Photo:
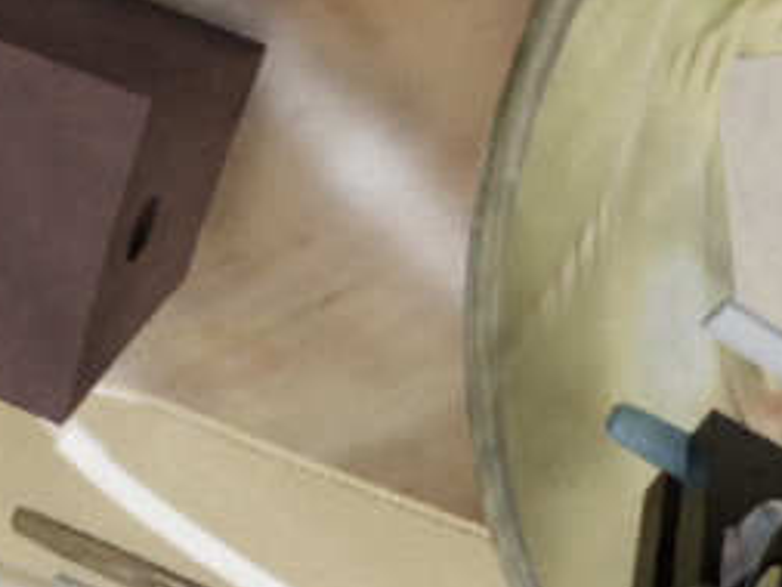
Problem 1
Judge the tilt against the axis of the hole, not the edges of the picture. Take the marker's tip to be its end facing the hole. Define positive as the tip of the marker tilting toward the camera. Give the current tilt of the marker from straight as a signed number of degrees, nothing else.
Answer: -6
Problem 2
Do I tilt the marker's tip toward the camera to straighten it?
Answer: Yes.
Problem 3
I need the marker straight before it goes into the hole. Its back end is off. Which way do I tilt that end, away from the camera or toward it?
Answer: Away from the camera.
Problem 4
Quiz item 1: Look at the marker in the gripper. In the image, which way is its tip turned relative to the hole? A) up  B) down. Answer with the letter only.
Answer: A
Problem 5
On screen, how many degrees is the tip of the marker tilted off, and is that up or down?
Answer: 7°, up
